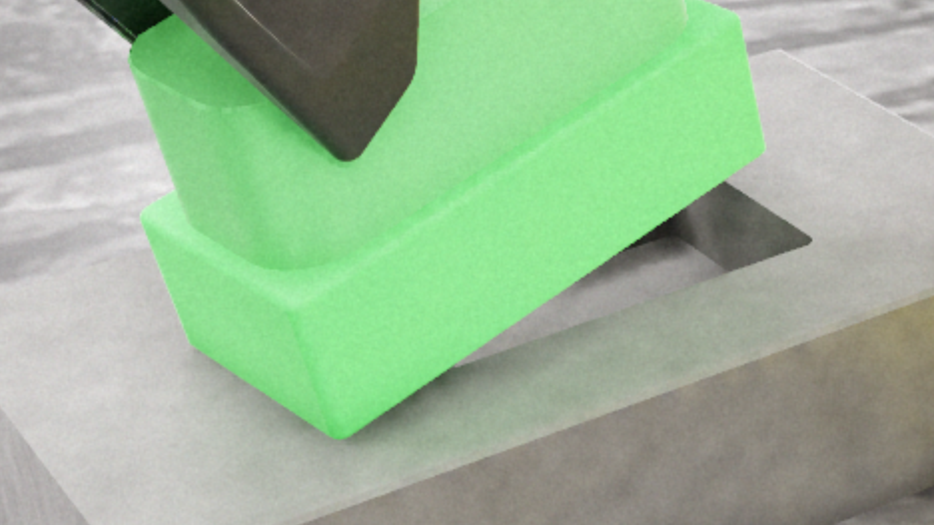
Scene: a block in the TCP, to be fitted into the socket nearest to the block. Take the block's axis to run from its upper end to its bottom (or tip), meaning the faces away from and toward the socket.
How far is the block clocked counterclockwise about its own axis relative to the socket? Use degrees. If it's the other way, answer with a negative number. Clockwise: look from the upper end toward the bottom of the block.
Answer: 10
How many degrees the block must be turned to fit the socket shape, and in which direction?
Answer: 10° clockwise
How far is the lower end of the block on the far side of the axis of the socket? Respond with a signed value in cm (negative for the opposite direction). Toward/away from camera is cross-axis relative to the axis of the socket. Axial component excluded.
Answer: -0.48
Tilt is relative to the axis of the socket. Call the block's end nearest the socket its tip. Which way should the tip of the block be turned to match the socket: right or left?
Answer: Left
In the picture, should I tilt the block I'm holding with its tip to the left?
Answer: Yes
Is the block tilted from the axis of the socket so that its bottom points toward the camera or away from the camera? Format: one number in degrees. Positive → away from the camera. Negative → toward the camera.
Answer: 7
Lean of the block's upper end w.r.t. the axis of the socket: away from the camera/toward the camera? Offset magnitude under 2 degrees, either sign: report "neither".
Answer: Toward
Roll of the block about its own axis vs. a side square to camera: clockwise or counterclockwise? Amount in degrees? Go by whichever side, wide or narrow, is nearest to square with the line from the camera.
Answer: Counterclockwise, 29 degrees
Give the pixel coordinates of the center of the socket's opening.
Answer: (499,271)
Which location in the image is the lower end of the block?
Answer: (478,245)
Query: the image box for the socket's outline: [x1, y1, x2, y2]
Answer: [185, 143, 818, 420]
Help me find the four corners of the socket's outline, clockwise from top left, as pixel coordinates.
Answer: (185,300), (667,143), (818,241), (302,420)
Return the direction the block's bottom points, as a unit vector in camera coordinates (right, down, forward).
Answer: [0.25, 0.79, 0.55]
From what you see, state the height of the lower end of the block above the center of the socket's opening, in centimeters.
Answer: 0.61 cm
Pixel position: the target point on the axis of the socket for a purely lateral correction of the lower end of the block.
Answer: (493,224)
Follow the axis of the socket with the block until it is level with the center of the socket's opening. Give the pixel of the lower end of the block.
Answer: (484,292)
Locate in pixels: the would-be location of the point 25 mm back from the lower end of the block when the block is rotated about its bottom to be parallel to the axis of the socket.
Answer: (455,43)
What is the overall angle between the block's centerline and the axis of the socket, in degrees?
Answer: 11 degrees
